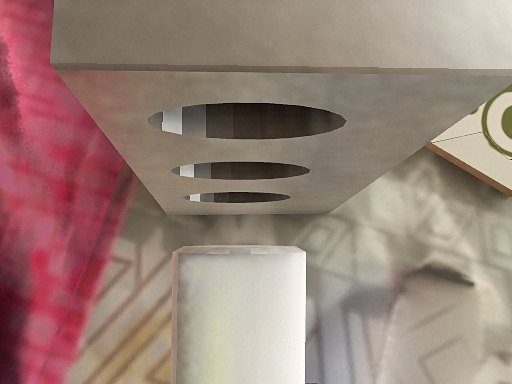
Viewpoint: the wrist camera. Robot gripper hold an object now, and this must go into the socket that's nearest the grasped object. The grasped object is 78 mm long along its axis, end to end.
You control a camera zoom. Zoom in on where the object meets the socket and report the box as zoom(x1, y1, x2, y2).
zoom(80, 74, 390, 384)
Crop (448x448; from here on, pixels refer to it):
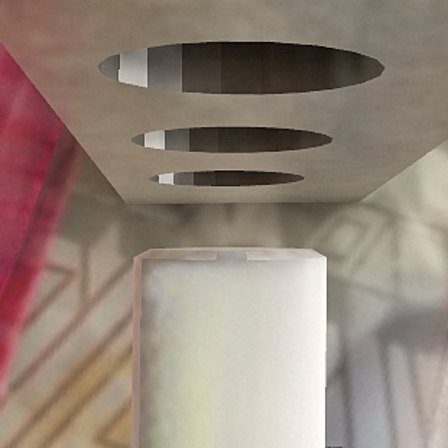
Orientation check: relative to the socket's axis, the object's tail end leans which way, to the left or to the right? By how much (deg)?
1° left
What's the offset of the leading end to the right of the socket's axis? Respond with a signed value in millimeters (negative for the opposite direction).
-0.4
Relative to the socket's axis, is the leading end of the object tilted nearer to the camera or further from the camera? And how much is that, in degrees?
10° nearer
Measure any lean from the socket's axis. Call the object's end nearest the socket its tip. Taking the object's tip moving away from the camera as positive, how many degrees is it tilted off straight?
-10°
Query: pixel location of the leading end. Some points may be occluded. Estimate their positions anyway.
(231, 247)
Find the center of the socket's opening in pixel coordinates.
(233, 140)
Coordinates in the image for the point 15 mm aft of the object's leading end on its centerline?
(230, 362)
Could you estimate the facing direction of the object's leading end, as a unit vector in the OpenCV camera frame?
[0.01, -1.00, 0.02]
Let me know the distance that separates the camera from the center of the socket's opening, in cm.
8.8 cm
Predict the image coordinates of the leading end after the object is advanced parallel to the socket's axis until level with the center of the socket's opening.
(230, 145)
